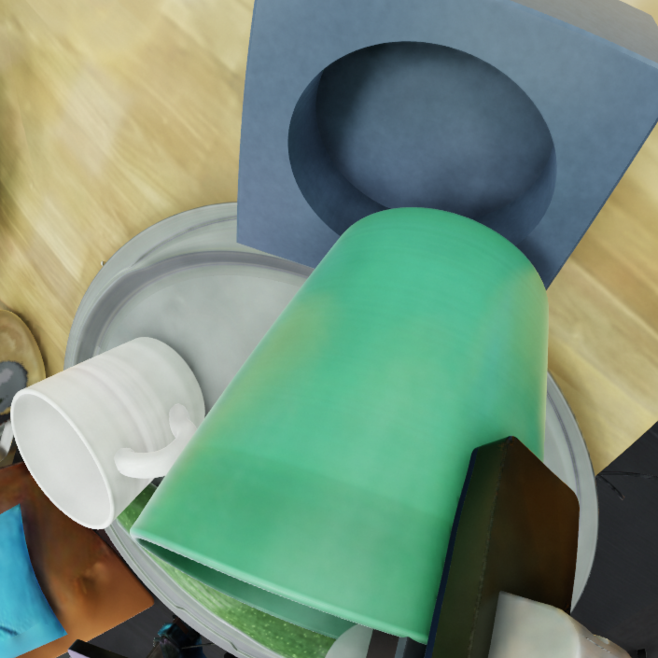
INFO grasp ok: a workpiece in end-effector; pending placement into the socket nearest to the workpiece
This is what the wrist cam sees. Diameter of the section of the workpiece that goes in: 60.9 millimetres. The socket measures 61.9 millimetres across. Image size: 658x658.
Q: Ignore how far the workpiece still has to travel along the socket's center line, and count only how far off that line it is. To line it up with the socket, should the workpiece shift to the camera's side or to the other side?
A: the camera's side
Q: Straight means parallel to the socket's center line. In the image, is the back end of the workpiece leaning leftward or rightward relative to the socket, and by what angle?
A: Leftward, 6°
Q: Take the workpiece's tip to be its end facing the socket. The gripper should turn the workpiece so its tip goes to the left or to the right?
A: So the tip goes to the left.
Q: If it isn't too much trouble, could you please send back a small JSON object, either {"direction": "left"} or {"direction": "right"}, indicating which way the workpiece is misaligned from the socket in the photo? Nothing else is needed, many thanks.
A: {"direction": "right"}
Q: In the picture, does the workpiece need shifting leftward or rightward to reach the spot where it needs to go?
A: It needs shifting leftward.
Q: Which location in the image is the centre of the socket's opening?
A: [417, 170]
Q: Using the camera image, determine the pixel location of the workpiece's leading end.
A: [437, 293]
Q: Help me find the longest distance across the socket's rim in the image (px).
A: 273 px
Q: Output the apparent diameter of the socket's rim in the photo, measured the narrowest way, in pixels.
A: 221 px
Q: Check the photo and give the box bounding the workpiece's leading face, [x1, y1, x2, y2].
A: [335, 203, 548, 361]
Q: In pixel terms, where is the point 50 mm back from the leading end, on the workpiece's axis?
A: [375, 468]
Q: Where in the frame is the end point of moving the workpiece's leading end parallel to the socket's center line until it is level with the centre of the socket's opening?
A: [441, 275]
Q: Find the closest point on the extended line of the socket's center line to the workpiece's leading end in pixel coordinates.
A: [411, 187]
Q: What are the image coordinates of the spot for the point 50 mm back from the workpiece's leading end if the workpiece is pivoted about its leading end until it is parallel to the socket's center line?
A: [401, 475]
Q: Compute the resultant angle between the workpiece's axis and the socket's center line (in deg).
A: 6 deg
